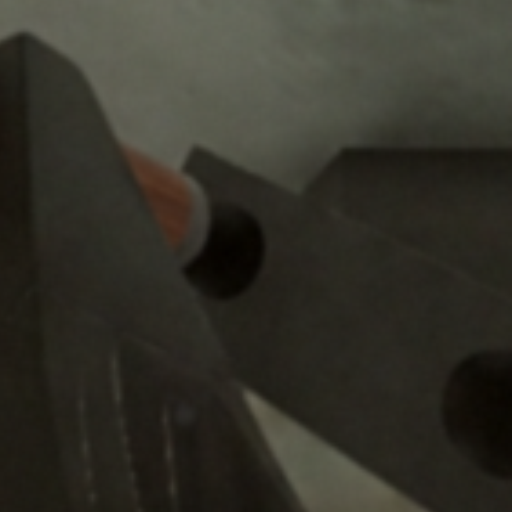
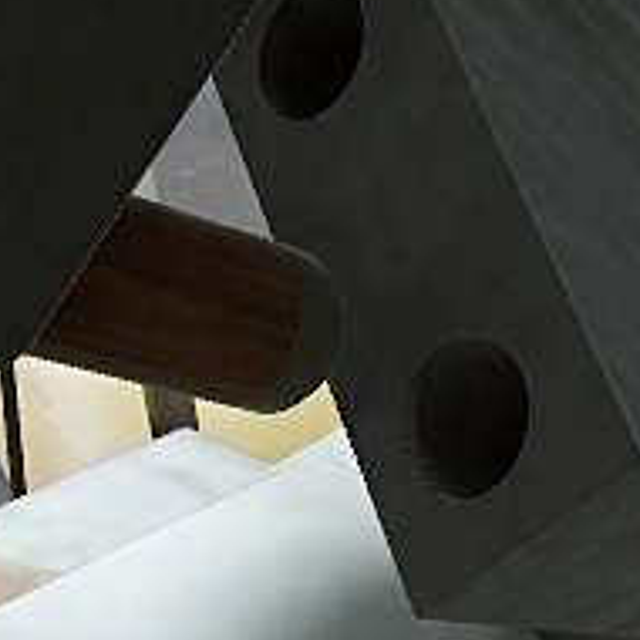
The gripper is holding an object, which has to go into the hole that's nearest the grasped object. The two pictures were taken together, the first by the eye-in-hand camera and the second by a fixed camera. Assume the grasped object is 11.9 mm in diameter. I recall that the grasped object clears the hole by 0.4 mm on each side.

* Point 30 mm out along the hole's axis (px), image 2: x=171, y=357
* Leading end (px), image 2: x=296, y=336
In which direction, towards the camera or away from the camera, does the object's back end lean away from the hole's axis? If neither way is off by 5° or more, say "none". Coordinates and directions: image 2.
none
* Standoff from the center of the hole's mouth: 16.8 mm
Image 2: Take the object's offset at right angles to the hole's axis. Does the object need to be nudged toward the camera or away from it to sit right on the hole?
Toward it
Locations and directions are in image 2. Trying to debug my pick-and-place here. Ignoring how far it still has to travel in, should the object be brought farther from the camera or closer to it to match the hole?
Closer
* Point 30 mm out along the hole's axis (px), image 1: x=88, y=172
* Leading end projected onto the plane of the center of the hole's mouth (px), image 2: x=446, y=371
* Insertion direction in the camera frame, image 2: [0.70, 0.14, 0.70]
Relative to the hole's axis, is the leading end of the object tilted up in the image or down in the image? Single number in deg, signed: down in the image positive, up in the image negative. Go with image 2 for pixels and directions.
2
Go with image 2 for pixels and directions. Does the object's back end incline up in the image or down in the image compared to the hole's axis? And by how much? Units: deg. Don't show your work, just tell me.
2° up
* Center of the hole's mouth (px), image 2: x=462, y=418
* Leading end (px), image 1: x=174, y=225
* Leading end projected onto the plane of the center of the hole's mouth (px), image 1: x=243, y=267
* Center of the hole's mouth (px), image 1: x=219, y=250
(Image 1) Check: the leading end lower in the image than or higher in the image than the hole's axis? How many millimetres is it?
0.2 mm lower
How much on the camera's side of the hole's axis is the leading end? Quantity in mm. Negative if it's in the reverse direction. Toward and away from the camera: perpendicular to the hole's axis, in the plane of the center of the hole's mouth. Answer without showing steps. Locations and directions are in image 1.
4.2
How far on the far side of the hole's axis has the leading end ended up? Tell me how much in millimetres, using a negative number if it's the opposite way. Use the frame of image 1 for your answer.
-4.2
